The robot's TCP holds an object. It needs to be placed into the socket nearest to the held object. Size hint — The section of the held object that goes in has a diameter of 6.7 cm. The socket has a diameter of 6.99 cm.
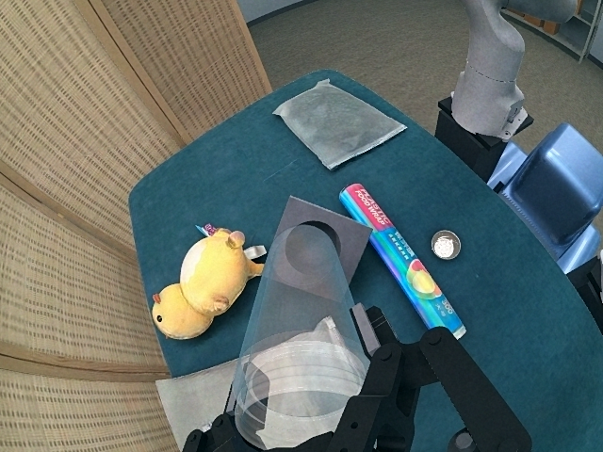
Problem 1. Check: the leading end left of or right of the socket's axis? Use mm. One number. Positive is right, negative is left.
-14.3

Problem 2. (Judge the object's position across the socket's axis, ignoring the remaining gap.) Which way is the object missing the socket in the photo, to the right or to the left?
It's missing it to the left.

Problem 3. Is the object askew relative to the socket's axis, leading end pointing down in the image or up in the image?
Up

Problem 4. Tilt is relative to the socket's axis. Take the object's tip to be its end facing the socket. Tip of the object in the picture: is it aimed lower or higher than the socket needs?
higher

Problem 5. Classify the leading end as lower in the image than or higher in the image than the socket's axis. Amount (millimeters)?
Higher, 7.5 mm

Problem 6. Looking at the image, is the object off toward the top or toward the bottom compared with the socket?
It's off toward the top of the image.
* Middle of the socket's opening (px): [313, 248]
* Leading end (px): [302, 255]
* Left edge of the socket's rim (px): [285, 248]
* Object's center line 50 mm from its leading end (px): [303, 278]
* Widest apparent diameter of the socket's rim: 56 px
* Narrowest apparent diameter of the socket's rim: 54 px
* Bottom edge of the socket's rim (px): [312, 275]
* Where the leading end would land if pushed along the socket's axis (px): [301, 242]
